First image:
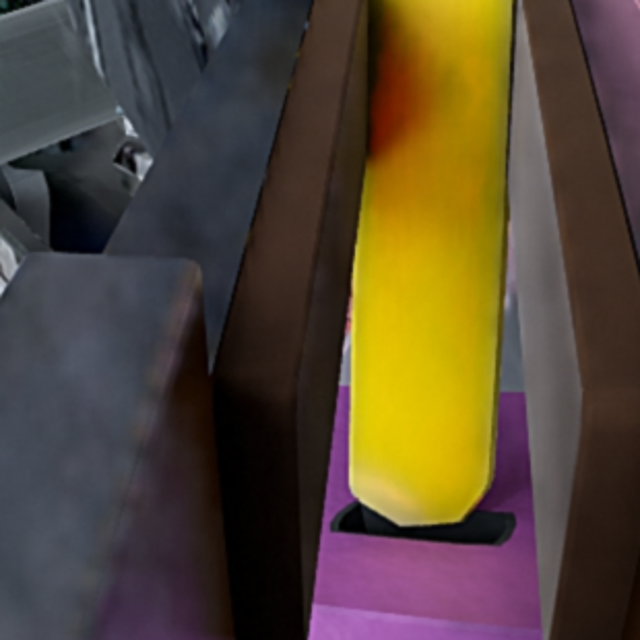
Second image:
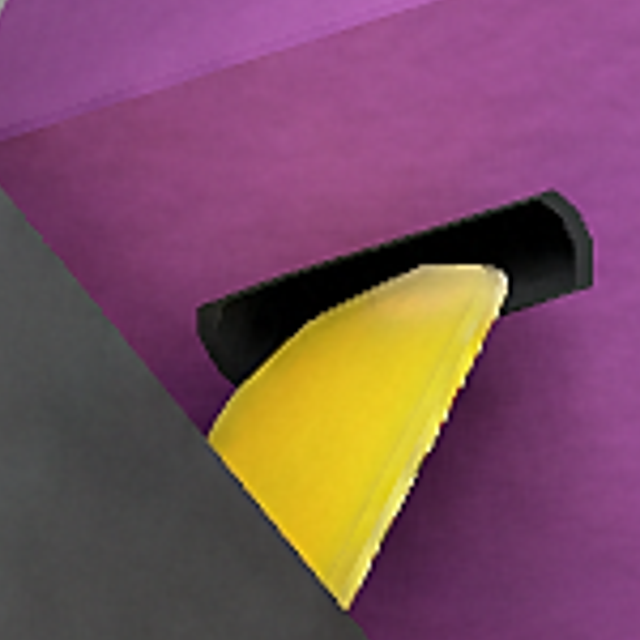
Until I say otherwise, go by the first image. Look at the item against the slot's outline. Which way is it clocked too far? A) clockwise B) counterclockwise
B
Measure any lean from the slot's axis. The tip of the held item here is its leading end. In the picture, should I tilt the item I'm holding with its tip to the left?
No
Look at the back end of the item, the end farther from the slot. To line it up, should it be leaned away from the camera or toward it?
Away
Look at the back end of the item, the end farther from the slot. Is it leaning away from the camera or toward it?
Toward it
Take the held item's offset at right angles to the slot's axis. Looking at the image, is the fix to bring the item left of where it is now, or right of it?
The fix is to bring it right.
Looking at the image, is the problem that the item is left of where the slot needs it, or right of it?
It's left of it.
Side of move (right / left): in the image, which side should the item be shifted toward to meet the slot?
Right
